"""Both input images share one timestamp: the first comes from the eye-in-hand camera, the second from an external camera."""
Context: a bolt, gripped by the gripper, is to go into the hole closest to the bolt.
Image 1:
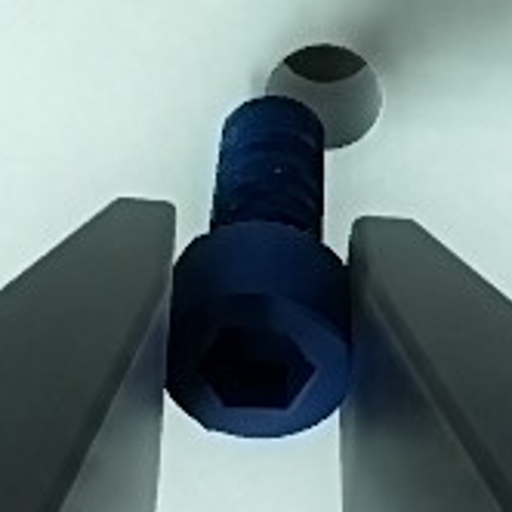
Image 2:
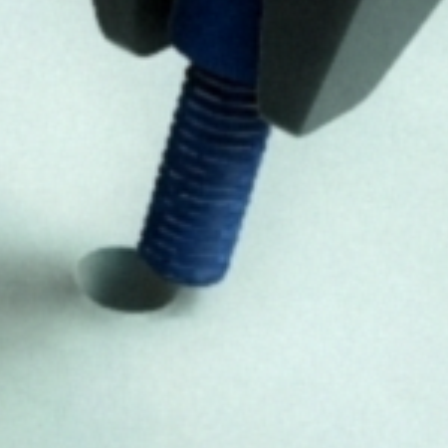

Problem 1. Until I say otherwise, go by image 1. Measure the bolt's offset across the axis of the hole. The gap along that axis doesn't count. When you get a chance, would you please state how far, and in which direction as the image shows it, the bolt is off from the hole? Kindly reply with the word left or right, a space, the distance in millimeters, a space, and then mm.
left 4 mm
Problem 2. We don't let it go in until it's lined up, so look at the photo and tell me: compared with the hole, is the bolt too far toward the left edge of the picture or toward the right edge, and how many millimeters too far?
Toward the left edge, 4 mm
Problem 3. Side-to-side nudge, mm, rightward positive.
4 mm
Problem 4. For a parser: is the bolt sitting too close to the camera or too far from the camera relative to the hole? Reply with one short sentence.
It is too far from the camera.
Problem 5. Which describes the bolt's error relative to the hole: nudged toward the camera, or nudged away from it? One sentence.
It's nudged away from the camera.
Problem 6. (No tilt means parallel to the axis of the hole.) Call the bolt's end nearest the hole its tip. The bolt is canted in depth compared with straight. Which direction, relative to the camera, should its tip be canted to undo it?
Away from the camera
